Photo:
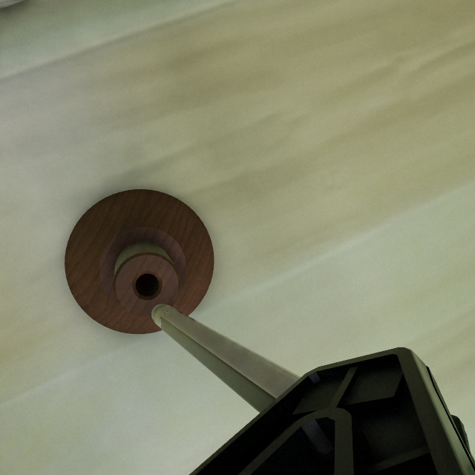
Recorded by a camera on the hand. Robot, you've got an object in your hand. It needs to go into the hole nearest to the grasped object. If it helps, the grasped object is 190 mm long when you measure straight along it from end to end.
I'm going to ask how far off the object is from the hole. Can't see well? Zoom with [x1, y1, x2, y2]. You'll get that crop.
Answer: [80, 260, 210, 390]
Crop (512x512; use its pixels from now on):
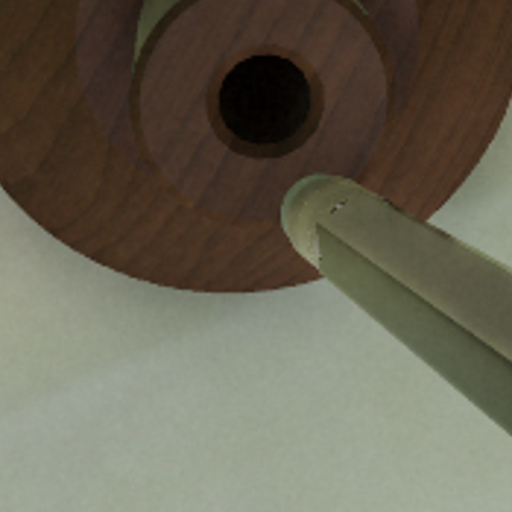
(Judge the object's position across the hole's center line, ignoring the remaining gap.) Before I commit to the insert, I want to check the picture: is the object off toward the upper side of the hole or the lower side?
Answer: It's off toward the lower side in the picture.
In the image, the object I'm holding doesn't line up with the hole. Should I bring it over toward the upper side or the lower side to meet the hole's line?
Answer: upper
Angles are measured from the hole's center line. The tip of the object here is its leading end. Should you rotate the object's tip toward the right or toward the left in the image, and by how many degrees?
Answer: Toward the right, 6.2°
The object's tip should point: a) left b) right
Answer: b
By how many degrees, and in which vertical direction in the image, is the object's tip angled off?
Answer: 7.3° down
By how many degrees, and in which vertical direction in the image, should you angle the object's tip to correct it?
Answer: 7.3° up
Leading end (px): [316, 210]
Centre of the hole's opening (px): [265, 102]
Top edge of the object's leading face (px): [315, 172]
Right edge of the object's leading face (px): [354, 207]
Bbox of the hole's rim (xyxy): [212, 50, 318, 152]
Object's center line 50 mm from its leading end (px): [460, 307]
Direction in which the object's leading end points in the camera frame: [-0.33, 0.03, 0.94]
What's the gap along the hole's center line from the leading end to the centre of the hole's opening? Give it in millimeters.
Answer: Hard to tell when looking along the axis: roughly 7 to 26 mm. A look from the side would help.
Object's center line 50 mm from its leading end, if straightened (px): [376, 418]
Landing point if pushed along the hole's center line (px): [300, 155]
